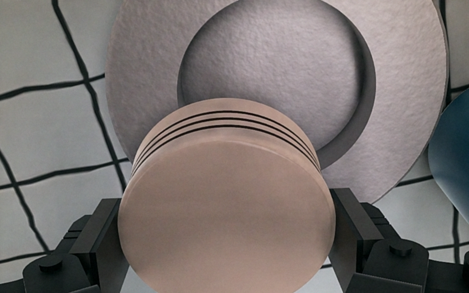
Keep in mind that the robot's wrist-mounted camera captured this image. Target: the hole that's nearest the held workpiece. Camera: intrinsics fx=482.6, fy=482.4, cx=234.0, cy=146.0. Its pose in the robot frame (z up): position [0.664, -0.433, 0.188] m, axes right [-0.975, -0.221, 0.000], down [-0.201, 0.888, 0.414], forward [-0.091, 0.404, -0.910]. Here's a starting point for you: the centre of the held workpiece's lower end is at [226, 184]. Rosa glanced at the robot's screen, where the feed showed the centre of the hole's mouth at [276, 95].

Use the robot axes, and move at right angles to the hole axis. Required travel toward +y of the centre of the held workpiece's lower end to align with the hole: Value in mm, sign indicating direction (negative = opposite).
-30.2
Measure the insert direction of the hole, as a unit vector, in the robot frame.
[0.00, 0.00, -1.00]
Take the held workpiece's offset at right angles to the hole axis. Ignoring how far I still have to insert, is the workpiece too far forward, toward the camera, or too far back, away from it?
It's too far back.
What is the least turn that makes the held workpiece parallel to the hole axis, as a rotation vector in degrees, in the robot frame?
[3, 2, 0]
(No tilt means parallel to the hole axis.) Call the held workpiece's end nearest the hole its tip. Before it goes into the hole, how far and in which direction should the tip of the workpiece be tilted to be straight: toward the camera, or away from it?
4° away from the camera
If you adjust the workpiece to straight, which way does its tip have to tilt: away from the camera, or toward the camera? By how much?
Away from the camera, 4 degrees
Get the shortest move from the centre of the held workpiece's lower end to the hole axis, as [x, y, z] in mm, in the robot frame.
[-10.5, -30.2, 0.0]
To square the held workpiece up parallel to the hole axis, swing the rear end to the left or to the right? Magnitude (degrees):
Left, 1 degree
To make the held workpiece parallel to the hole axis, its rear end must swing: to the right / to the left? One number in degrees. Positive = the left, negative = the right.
+1
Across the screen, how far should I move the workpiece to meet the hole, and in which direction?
19.2 mm to the right
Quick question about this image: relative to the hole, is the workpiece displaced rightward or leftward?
It's displaced leftward.
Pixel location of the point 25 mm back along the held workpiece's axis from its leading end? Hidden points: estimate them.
[227, 231]
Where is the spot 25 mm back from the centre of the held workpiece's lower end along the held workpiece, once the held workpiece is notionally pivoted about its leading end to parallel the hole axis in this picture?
[225, 226]
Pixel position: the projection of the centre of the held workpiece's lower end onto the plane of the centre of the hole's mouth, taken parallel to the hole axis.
[227, 166]
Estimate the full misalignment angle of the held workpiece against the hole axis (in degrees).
4 degrees
